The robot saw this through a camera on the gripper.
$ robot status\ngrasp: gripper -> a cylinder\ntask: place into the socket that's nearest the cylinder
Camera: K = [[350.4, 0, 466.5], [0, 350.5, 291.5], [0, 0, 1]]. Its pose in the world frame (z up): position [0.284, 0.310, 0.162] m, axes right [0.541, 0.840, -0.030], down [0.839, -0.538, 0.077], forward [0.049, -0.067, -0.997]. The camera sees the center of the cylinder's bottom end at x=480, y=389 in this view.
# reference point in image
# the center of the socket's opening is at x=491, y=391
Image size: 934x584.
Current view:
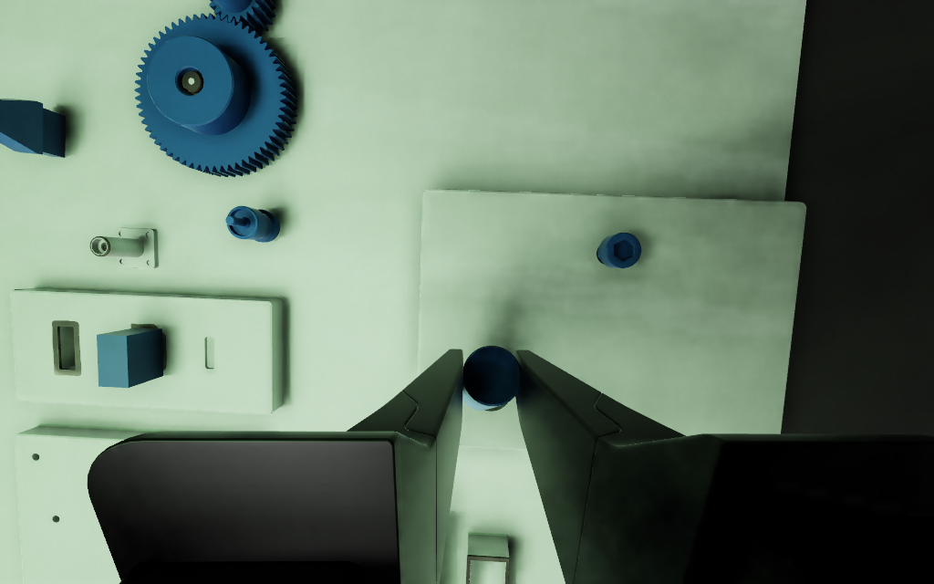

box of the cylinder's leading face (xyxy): [460, 369, 500, 410]
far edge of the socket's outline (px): x=492, y=411
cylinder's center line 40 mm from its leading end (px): x=489, y=378
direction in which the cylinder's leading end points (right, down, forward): [-0.03, 0.34, 0.94]
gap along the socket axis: 5.1 mm
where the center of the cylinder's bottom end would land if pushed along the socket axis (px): x=480, y=384
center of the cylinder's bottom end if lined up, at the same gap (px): x=491, y=395
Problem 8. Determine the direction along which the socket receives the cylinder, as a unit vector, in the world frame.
[0.00, 0.00, -1.00]
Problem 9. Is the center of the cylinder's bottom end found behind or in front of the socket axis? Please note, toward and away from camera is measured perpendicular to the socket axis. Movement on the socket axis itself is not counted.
in front
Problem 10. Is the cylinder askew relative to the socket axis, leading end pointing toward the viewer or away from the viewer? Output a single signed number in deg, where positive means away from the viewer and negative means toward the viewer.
24
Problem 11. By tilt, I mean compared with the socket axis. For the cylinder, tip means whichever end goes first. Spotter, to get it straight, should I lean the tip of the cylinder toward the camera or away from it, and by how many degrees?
Toward the camera, 24°
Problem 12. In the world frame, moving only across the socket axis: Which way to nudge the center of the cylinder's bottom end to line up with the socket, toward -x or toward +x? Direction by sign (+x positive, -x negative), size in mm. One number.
4.6
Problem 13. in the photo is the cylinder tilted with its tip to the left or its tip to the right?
left
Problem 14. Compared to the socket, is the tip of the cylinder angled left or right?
Left.
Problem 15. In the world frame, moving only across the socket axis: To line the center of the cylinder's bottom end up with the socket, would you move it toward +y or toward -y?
+y
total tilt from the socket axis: 25°
